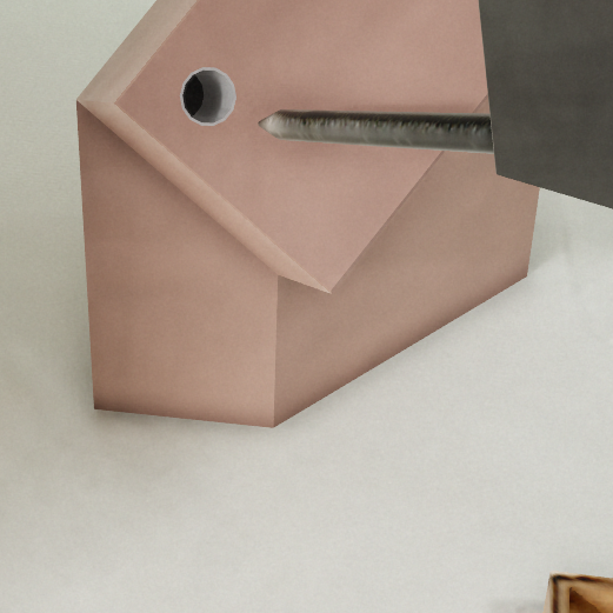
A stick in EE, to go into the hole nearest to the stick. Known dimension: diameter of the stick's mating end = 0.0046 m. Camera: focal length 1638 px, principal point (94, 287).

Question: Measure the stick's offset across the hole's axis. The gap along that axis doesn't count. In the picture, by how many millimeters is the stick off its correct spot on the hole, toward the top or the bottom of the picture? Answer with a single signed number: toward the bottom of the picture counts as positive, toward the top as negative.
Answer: +3 mm
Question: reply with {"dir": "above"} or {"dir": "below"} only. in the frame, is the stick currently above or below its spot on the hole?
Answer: {"dir": "below"}
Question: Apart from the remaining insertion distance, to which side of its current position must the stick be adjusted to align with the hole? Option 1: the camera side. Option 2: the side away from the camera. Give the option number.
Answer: 1
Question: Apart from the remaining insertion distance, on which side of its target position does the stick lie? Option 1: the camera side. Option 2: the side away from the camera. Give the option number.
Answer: 2
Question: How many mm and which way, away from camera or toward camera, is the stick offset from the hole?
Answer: 8 mm away from the camera.
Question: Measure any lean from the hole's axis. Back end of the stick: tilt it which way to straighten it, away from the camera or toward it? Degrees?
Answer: Toward the camera, 2.9°
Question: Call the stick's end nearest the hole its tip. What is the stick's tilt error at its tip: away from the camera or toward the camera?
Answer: The tip is off by 2.9° toward the camera.
